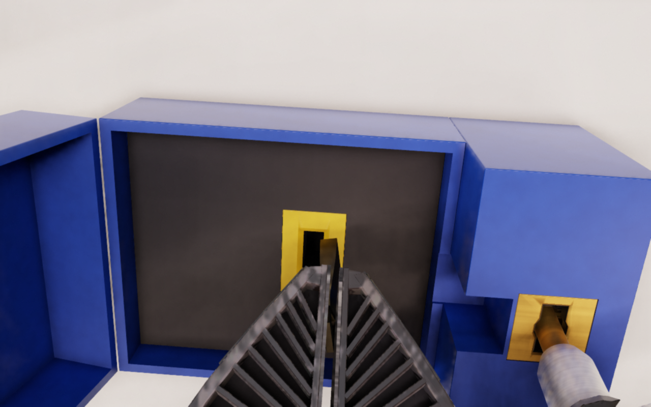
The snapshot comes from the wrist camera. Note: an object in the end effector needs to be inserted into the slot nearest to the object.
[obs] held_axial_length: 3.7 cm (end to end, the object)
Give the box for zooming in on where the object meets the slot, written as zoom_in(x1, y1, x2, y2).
zoom_in(250, 170, 440, 360)
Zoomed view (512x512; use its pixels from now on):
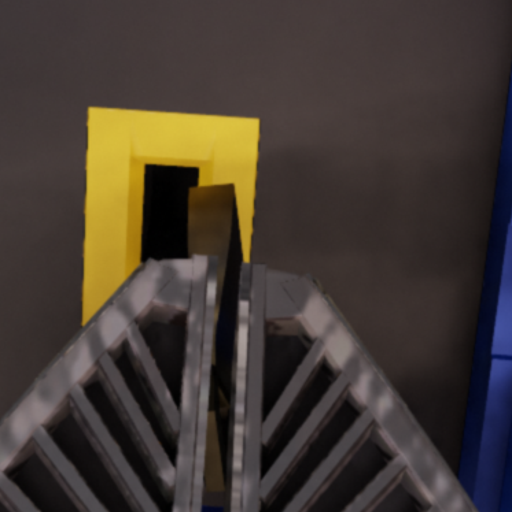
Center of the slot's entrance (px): (168, 226)
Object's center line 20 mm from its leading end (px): (214, 338)
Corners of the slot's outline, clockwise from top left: (135, 160), (208, 165), (200, 290), (129, 284)
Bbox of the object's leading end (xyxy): [188, 182, 247, 292]
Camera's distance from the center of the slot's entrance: 16.9 cm
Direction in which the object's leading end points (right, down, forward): [0.02, -0.34, 0.94]
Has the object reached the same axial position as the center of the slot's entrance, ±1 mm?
No
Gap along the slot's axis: 12.7 mm
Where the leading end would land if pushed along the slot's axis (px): (223, 186)
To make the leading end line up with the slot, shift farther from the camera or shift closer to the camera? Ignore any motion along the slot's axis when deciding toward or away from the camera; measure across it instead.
Farther
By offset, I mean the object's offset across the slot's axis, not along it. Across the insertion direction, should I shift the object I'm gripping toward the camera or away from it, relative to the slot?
I should shift it away from the camera.
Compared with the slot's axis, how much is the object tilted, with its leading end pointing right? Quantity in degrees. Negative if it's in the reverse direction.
-1
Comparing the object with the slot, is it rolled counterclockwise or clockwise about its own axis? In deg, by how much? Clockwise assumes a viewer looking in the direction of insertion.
10° counterclockwise
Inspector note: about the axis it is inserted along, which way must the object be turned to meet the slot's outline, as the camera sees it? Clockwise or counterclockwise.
clockwise
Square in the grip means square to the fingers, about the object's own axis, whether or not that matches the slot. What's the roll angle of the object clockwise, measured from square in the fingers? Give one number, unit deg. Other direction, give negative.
-10
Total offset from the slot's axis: 7.5 mm
